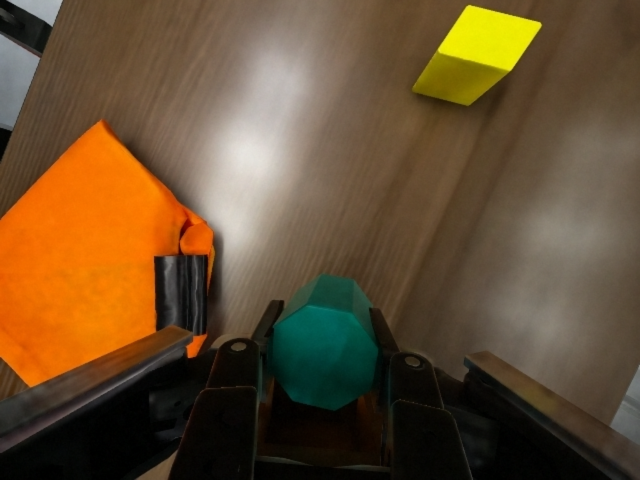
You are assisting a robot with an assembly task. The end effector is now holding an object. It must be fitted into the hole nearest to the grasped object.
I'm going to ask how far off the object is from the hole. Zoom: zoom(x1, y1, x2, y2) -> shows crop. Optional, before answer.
zoom(160, 190, 450, 480)
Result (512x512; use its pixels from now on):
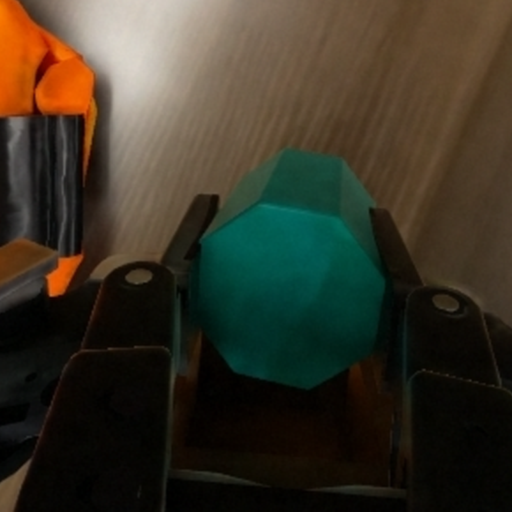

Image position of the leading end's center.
(284, 321)

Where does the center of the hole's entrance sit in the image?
(275, 379)

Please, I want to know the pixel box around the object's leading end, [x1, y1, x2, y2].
[226, 271, 325, 393]

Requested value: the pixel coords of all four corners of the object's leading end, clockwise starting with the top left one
(261, 271), (325, 285), (316, 393), (226, 372)

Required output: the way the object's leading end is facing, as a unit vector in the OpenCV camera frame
[-0.14, 0.98, 0.16]

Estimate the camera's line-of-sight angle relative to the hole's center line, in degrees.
57°

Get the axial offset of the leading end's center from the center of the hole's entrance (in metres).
0.0112 m

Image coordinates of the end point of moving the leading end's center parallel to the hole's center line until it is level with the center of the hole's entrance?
(279, 366)

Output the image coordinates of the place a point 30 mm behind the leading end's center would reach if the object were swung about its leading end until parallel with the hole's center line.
(295, 199)

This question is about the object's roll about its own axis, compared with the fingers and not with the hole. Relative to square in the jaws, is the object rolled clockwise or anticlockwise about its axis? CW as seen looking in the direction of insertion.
clockwise

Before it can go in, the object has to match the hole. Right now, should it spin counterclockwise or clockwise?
counterclockwise

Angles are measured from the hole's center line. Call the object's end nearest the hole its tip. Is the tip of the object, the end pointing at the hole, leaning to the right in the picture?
No

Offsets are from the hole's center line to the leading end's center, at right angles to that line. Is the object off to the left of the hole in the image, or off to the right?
It's off to the right.

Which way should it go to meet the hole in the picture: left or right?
Left

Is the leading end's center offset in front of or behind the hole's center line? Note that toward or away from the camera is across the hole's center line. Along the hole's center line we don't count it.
behind

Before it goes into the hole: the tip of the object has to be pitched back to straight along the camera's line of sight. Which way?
Toward the lens

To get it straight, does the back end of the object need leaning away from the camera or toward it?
Away from the camera
